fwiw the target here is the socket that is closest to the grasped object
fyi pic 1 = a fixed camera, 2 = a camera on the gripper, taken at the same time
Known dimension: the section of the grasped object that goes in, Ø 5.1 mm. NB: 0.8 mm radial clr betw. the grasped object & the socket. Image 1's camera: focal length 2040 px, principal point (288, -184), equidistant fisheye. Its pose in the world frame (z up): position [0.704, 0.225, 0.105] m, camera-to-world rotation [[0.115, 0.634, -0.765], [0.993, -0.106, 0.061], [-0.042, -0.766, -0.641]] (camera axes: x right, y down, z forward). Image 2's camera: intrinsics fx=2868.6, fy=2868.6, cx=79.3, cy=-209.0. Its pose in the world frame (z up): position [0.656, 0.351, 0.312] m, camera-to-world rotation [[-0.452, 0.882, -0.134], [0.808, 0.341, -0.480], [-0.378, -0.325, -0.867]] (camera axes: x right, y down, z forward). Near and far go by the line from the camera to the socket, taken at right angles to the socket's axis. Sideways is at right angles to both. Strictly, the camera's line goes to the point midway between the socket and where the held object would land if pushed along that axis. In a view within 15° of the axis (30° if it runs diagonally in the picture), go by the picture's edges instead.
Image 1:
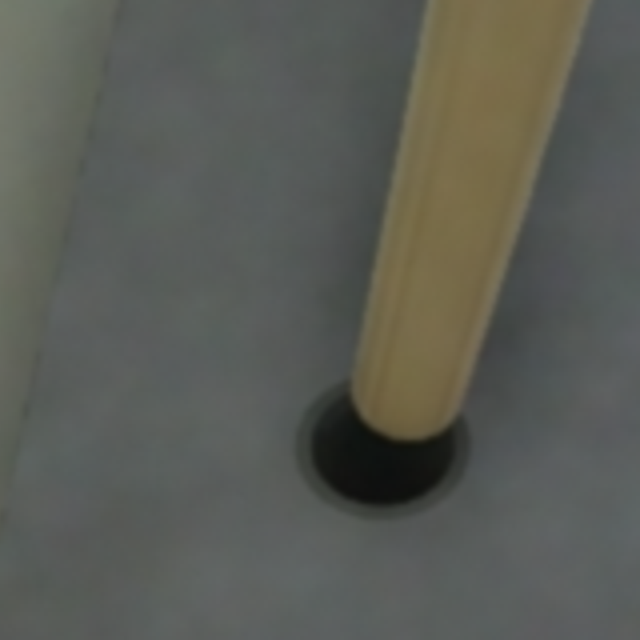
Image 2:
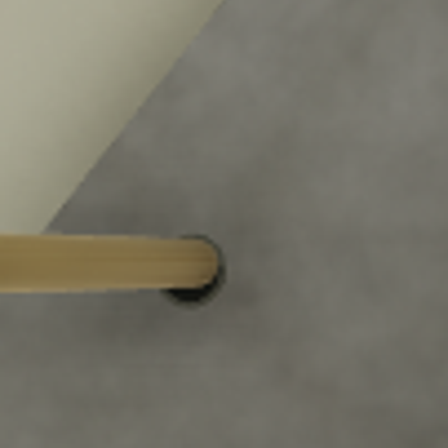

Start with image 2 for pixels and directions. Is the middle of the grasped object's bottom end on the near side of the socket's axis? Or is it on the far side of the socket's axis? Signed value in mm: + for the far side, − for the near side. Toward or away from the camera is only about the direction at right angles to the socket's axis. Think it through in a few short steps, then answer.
Image 2: leading end at (197, 263), socket at (190, 271)
Image 1: leading end at (405, 396), socket at (382, 445)
Let g be the gap along the axis, d the offset away from image 2's camera, and s the offset downward in image 2
s ≈ -1.1 mm
In image 2 it looks -0.3 mm out along the axis: 0.39 g + 0.92 d = -0.3
In image 1 it looks 2.2 mm out along the axis: 0.54 g - 0.1 d - 0.84 s = 2.2
Solving: g = 2.1 mm, d = -1.2 mm
Answer: -1.2
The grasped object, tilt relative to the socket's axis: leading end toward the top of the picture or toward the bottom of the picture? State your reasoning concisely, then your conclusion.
Leading end at (197, 263)
50 mm back along its center line: (13, 262)
If it were straight, that would be at (9, 162)
The difference has a component of 86.8 px toward the bottom of the picture
At about 11.19 px/mm, that's 86.8 / 11.19 = 7.8 mm
Its tail end leans asin(7.8 / 50) = 9° that way, so its leading end points toward the top of the picture
Answer: Up
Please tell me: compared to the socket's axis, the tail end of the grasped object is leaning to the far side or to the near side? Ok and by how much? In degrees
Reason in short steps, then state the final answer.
Leading end at (197, 263)
50 mm back along its center line: (13, 262)
If it were straight, that would be at (9, 162)
The difference has a component of 46.1 px to the near side
At about 9.94 px/mm, that's 46.1 / 9.94 = 4.6 mm
Its tail end leans asin(4.6 / 50) = 5° that way, so its leading end points to the far side
Answer: 5° to the near side
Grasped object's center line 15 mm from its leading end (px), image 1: (449, 230)
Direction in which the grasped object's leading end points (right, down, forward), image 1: [-0.07, 0.66, 0.74]
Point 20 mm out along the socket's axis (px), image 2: (122, 235)
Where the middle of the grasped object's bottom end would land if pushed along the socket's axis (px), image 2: (204, 266)
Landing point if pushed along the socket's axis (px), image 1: (405, 422)
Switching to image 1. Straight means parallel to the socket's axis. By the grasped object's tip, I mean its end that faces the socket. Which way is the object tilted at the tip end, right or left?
Left
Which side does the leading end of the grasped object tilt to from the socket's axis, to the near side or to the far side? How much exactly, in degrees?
8° to the far side
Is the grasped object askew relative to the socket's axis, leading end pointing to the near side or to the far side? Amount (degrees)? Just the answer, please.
8° to the far side
